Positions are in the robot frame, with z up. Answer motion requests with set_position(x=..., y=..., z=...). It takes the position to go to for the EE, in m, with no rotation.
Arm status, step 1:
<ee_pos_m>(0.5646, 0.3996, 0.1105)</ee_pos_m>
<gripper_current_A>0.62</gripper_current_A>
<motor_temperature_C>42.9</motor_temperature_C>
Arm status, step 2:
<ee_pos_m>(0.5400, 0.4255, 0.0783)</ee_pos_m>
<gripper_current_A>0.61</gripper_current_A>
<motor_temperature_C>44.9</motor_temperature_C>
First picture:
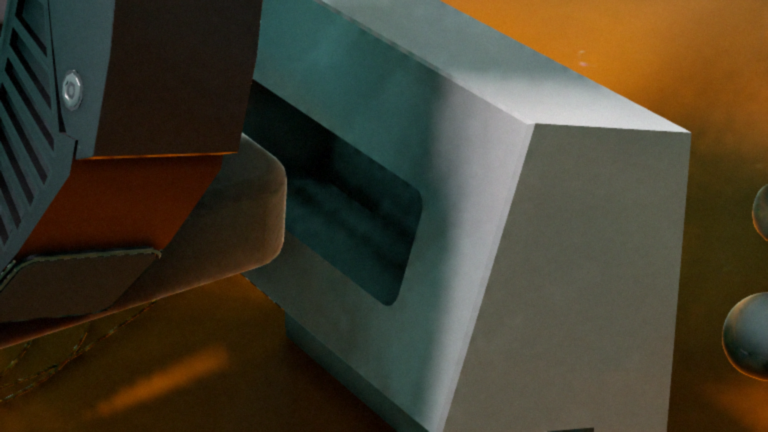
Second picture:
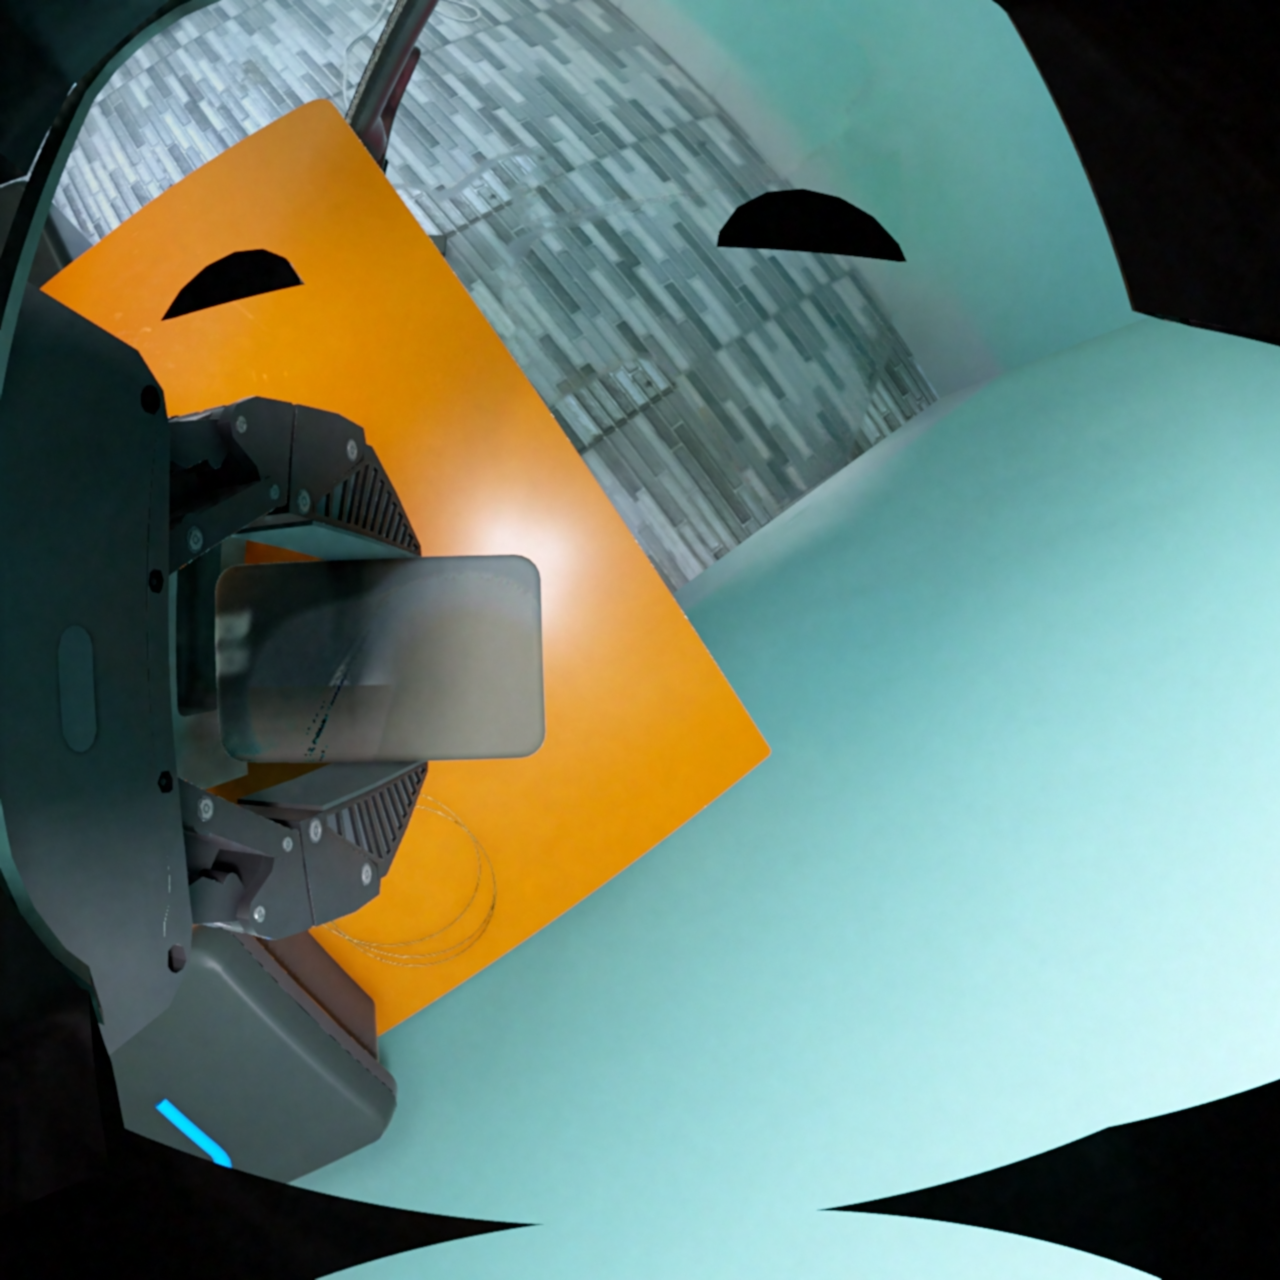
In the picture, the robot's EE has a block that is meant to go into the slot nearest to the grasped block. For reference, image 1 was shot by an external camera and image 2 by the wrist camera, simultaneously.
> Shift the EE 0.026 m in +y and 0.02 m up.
set_position(x=0.5400, y=0.4515, z=0.0983)
